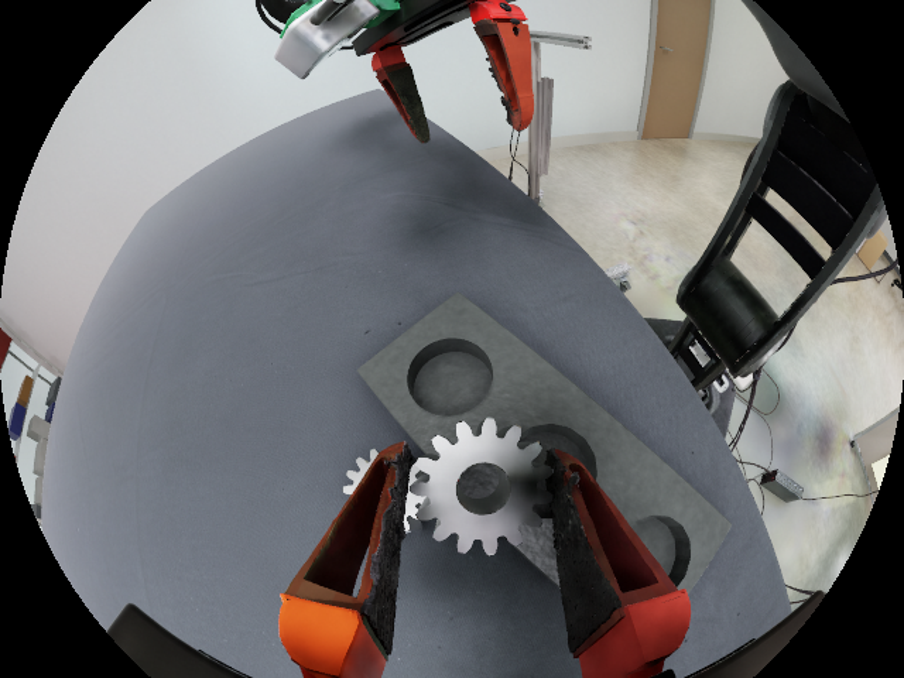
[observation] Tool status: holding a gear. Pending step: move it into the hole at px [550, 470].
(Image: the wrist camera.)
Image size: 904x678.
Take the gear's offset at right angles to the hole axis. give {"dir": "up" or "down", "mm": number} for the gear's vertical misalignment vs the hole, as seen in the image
{"dir": "down", "mm": 5}
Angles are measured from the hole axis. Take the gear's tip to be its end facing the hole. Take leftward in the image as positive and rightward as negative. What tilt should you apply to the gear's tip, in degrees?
-6°
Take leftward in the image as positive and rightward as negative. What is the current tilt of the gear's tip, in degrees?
6°
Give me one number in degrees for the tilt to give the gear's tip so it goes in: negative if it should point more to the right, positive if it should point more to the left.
-6°
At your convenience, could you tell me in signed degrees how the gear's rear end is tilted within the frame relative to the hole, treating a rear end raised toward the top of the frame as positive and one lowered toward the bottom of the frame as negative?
-14°
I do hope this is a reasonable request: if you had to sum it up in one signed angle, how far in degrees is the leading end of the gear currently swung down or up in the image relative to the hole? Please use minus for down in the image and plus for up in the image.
+14°
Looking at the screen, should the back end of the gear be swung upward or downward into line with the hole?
upward
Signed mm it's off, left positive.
32 mm
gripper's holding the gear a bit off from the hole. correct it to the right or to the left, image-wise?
to the right
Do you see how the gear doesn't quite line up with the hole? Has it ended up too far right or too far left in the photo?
It's ended up too far left.
